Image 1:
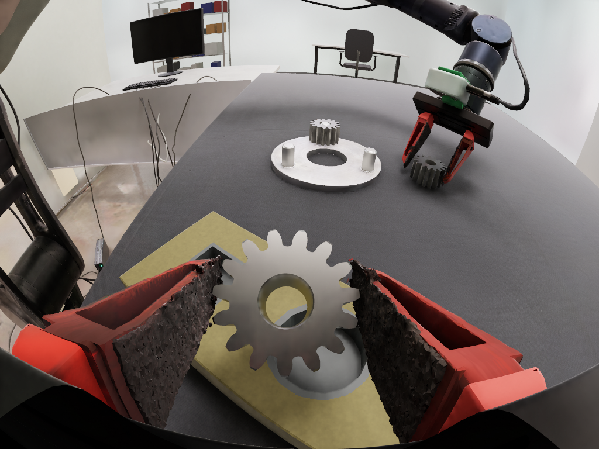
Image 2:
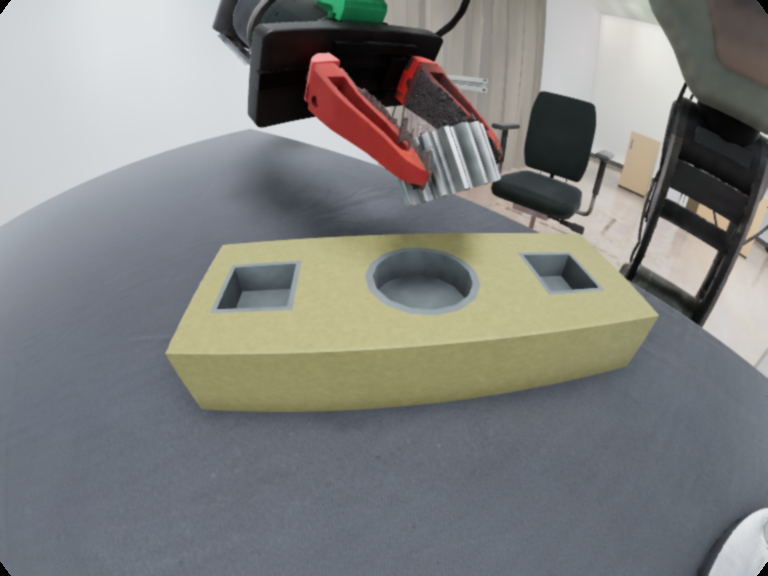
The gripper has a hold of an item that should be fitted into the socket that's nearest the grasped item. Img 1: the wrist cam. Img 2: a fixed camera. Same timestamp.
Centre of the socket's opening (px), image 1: [321, 347]
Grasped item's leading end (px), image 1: [286, 306]
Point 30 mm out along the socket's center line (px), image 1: [328, 314]
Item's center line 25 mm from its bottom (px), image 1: [285, 301]
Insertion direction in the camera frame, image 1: [-0.04, 0.77, 0.64]
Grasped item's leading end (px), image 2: [453, 192]
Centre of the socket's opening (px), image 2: [423, 276]
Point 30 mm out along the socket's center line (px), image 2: [428, 215]
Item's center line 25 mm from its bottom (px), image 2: [435, 137]
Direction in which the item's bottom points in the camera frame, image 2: [0.32, 0.92, 0.24]
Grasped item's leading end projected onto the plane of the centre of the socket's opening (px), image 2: [444, 263]
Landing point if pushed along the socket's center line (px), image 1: [286, 348]

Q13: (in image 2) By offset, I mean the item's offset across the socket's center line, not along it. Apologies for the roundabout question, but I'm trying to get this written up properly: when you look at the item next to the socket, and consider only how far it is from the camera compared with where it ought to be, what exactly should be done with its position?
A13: Move it closer to the camera

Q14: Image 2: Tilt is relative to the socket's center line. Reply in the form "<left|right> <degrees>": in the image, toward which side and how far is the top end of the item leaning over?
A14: left 23

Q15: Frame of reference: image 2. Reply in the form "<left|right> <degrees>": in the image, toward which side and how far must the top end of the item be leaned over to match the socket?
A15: right 23

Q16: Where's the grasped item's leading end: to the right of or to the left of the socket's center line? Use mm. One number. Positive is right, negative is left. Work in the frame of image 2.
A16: +9.4

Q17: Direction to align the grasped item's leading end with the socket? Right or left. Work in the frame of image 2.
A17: Left

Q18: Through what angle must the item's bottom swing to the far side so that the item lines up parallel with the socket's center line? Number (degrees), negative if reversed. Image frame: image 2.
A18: +19

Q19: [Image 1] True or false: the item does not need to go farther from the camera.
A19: False

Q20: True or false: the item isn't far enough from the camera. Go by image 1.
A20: True
